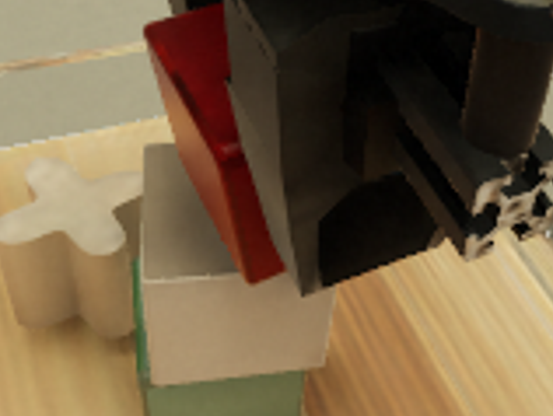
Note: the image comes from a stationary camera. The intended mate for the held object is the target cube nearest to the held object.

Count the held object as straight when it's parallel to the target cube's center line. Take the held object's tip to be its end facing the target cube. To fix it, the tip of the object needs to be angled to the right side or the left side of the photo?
It needs to be angled to the left side.
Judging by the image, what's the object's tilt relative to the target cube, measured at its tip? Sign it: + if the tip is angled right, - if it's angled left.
8°
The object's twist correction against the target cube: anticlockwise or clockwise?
The twist correction is clockwise.
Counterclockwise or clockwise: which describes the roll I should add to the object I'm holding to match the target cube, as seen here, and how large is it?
Clockwise, 17°.
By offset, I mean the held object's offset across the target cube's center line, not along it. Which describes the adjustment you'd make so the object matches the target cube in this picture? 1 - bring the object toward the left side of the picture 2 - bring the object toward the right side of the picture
1
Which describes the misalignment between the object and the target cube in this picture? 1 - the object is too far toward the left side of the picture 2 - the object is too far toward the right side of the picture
2
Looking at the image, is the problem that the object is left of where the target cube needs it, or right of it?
It's right of it.
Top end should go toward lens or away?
away
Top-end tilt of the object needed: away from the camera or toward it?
The top end needs tilting 4° away from the camera.
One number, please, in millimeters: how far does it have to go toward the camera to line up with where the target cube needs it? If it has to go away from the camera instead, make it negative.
-2 mm
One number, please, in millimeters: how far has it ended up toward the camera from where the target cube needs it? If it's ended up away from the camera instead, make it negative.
+2 mm
